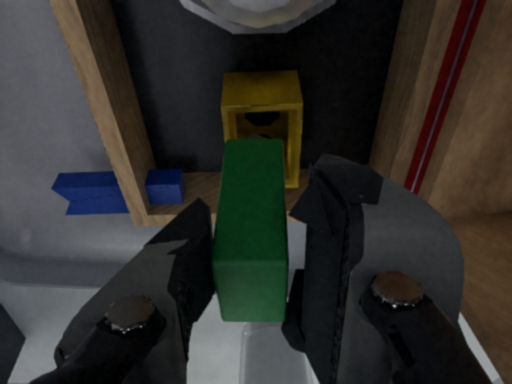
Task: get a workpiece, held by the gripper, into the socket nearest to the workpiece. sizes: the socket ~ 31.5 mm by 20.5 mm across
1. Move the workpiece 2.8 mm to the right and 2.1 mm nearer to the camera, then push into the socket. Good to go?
Yes. It's already straight, so go ahead.

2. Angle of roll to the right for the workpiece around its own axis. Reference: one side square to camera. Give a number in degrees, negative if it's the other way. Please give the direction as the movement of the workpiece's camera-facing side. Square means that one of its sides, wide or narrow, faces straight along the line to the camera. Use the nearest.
-3

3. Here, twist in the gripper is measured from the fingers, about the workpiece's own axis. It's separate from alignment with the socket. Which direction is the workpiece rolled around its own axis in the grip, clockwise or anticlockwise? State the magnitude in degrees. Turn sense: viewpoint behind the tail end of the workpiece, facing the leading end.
0°

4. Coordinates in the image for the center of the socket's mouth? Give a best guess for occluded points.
(263, 151)

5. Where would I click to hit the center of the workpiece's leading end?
(255, 157)

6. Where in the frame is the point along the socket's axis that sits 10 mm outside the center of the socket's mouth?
(263, 169)

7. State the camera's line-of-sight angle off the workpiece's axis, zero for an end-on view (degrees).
39

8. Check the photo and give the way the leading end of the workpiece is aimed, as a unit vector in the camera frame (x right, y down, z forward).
[0.02, -0.70, 0.71]

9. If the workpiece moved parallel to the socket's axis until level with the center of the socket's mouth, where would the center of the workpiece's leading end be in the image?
(255, 155)
